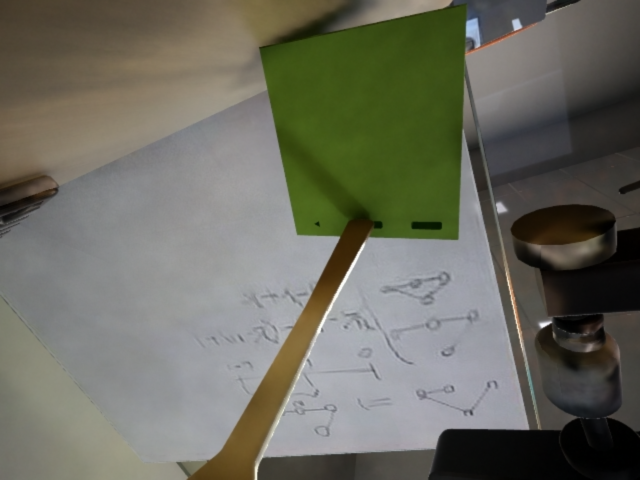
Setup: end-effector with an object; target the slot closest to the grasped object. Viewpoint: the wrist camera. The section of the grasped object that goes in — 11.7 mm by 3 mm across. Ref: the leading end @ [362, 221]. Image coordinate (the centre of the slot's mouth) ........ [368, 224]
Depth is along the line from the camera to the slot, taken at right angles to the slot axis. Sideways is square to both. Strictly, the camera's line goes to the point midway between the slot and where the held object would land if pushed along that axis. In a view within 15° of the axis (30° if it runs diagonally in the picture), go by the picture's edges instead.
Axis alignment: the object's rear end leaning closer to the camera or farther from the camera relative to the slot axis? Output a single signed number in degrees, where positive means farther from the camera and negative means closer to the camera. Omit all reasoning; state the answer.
1

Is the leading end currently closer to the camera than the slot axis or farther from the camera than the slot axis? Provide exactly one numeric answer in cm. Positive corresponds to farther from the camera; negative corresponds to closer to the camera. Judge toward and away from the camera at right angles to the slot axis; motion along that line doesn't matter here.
-0.05

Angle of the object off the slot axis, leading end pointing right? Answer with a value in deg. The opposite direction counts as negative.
-1

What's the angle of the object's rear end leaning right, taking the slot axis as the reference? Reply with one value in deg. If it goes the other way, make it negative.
1

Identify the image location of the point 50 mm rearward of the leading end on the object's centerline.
[326, 291]

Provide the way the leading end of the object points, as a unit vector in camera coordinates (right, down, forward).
[0.33, -0.49, 0.80]

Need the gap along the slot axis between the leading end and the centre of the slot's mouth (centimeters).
0.12 cm

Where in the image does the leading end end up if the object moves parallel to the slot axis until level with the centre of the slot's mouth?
[363, 220]

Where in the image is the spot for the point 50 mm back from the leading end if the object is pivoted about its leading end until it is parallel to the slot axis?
[324, 287]
